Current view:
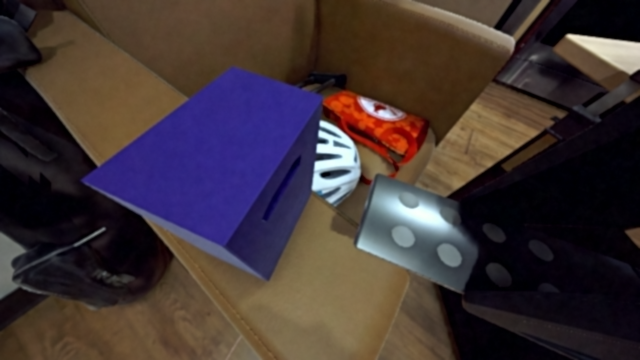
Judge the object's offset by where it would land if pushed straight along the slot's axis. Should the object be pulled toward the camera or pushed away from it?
pushed

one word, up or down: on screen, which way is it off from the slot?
up

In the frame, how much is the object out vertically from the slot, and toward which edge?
4.1 mm, toward the top edge
